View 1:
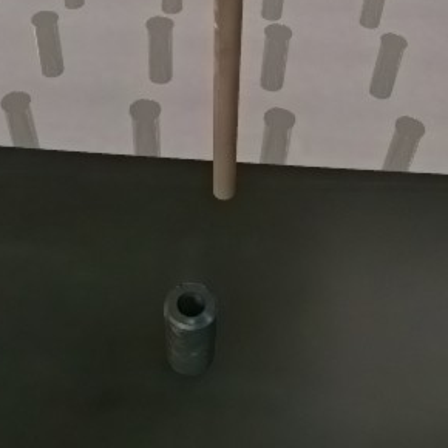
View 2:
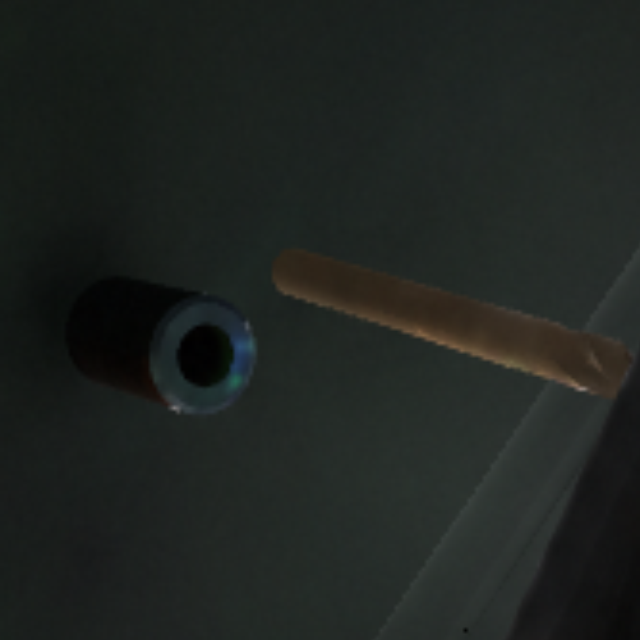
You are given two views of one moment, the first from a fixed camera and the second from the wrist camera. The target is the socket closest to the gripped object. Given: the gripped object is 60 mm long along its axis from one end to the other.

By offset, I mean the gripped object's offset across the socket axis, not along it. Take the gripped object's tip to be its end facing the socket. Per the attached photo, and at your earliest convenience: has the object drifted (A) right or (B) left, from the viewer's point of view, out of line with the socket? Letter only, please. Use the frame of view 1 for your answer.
A
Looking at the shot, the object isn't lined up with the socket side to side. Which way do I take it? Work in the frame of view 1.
Left
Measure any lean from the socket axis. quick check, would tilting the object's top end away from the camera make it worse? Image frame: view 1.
no
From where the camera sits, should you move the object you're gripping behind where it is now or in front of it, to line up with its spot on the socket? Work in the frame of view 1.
In front
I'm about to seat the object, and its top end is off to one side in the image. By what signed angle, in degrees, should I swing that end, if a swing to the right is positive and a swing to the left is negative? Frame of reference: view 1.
2°
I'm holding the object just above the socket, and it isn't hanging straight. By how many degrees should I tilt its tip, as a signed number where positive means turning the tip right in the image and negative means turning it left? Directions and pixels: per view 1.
-2°
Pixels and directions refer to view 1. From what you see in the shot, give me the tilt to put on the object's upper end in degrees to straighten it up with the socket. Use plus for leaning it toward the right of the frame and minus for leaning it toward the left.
2°
